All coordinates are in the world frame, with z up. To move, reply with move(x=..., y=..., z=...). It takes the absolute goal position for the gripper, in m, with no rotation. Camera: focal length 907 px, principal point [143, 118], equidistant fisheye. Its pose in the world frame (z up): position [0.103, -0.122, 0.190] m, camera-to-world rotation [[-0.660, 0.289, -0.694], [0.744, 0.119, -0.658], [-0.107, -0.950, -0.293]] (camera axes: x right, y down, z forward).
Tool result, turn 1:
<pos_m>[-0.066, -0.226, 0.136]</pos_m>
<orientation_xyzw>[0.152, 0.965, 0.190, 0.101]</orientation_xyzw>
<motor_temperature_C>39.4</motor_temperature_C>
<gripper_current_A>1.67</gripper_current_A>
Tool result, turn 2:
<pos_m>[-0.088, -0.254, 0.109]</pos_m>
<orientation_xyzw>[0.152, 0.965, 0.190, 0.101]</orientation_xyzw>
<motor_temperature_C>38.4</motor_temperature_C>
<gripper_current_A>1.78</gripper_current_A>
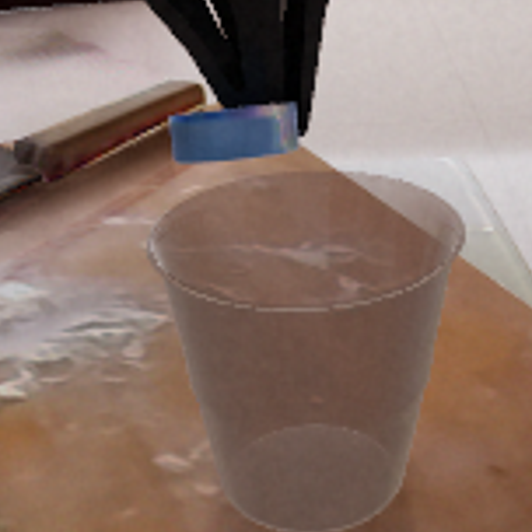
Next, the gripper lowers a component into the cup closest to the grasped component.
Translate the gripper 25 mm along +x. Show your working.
Now at [-0.088, -0.254, 0.109]
Move by [0.025, 0.000, 0.000]
x: -0.088 + 0.025 = -0.063
y: -0.254 + 0.000 = -0.254
z: 0.109 + 0.000 = 0.109
=> move(x=-0.063, y=-0.254, z=0.109)
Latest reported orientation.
[0.152, 0.965, 0.190, 0.101]
